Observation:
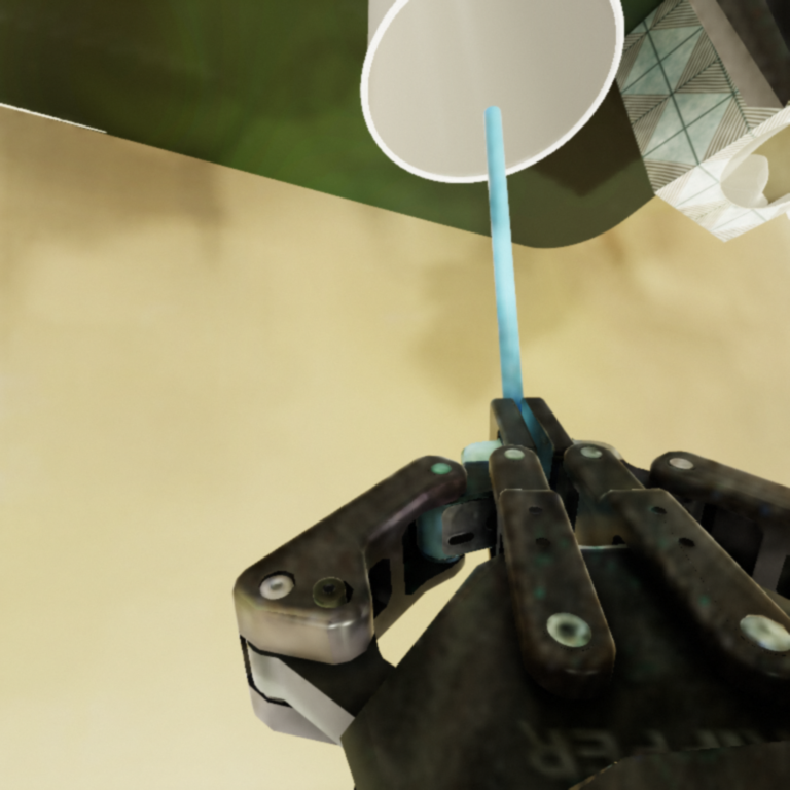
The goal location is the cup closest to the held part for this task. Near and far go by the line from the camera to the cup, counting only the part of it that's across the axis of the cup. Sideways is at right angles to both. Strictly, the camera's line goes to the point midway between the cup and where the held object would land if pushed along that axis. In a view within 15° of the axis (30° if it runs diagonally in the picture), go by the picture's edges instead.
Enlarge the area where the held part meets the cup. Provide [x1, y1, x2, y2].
[320, 0, 770, 450]
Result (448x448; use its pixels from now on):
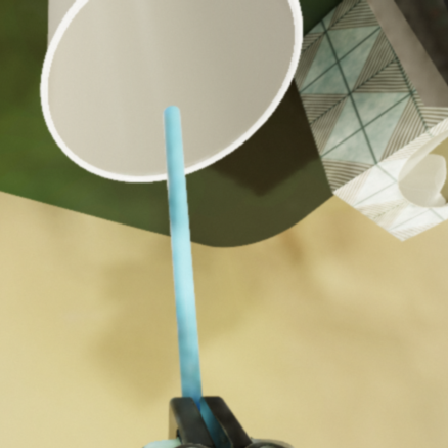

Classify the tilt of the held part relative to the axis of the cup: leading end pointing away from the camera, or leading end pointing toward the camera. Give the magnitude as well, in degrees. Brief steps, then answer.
If it were straight, the held part would be seen about 43° from end-on
It's seen about 46° from end-on
Its tail end leans 46 - 43 = 3° away from the camera, so its leading end points toward the camera
Answer: Toward, 3°

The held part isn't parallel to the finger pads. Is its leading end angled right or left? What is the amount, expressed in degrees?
0°

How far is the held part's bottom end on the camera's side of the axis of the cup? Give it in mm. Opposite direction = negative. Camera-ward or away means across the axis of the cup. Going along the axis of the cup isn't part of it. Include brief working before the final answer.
Leading end at (171, 111), cup at (168, 89)
Gap along the axis ≈ 4.9 mm
Pushed straight in, it lands at (169, 101)
Its miss has a component of 11.6 px away from the camera
Scale that way ≈ 2.12 px/mm
Offset = 11.6 / 2.12 = 5.5 mm
Answer: -5.5

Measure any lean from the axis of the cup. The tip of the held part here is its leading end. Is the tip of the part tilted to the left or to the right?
The tip is tilted to the right.
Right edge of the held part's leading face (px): (179, 108)
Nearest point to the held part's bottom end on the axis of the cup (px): (170, 99)
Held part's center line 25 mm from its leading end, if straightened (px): (182, 160)
